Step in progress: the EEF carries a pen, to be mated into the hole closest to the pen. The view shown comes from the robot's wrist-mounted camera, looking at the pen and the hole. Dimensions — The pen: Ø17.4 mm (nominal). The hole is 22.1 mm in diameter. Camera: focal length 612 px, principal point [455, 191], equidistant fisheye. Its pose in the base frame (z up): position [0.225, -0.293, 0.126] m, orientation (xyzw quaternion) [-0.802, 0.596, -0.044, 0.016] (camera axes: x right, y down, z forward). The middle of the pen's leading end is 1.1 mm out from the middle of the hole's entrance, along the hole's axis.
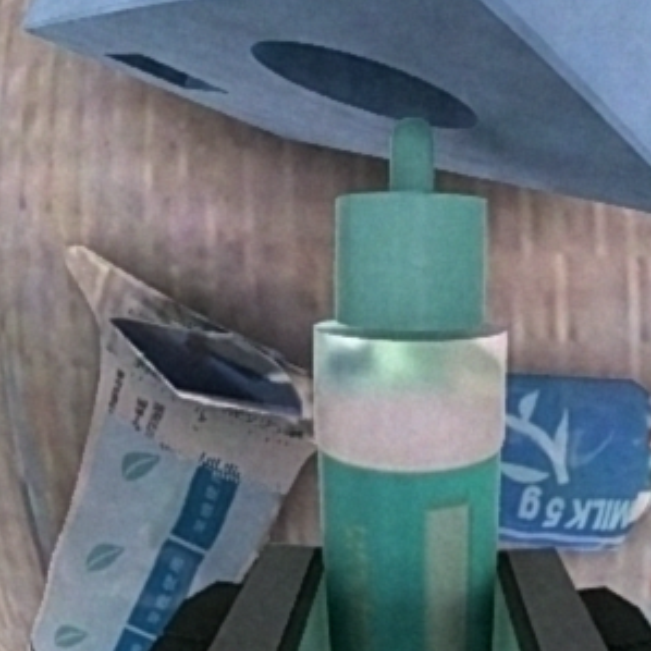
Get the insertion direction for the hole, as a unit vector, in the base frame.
[1.00, 0.00, 0.00]
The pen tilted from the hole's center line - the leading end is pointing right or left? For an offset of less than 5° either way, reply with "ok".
left
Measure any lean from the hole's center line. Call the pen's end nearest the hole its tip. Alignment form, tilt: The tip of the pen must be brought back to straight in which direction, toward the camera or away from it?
The tip must be brought back 3° toward the camera.
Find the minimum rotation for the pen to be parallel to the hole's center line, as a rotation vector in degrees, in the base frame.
[0, -1, -16]
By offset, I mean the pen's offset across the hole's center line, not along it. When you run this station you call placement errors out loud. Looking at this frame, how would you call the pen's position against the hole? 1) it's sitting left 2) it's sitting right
2
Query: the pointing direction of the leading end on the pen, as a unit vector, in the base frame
[0.96, 0.28, -0.02]
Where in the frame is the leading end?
[413, 116]
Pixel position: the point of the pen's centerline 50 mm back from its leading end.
[411, 618]
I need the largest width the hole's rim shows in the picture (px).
238 px
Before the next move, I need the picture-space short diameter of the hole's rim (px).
50 px
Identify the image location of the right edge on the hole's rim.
[476, 125]
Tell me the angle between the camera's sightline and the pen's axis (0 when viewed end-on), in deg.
77°
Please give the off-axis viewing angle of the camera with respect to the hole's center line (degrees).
78°
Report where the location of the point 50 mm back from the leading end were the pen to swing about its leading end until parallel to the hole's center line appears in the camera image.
[277, 590]
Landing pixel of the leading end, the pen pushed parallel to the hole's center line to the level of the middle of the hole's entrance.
[416, 105]
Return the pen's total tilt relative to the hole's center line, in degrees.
16°
